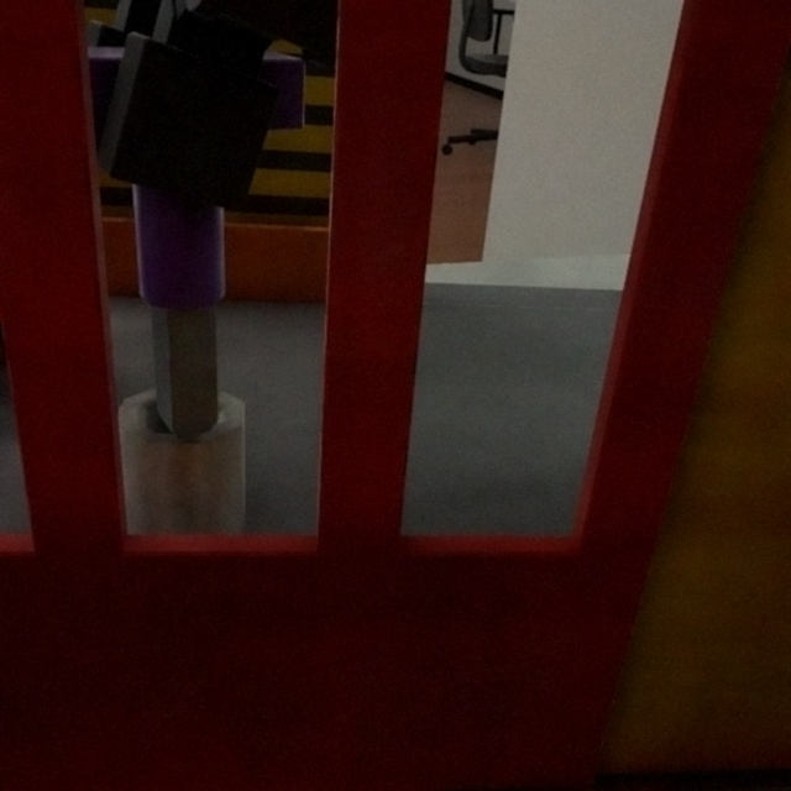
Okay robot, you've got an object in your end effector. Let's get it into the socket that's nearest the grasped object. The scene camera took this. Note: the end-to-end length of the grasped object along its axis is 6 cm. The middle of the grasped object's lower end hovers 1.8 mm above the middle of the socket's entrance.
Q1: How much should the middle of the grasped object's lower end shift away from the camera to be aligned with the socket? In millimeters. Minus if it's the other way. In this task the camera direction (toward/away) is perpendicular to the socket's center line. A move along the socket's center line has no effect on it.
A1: 9.6
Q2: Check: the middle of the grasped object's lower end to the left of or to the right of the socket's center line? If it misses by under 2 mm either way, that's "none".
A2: none
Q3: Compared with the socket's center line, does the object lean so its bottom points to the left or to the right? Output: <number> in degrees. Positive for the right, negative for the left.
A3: 0
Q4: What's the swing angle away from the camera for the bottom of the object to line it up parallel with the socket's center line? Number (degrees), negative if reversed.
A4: 0
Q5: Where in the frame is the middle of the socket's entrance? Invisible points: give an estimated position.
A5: (181, 411)
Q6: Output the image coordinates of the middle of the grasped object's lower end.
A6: (188, 429)
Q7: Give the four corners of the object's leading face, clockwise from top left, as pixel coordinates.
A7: (162, 424), (199, 416), (215, 433), (176, 442)
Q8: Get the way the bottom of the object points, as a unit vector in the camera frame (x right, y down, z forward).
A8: [-0.07, 0.89, 0.45]
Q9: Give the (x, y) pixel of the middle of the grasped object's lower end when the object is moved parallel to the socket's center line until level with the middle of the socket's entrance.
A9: (188, 438)
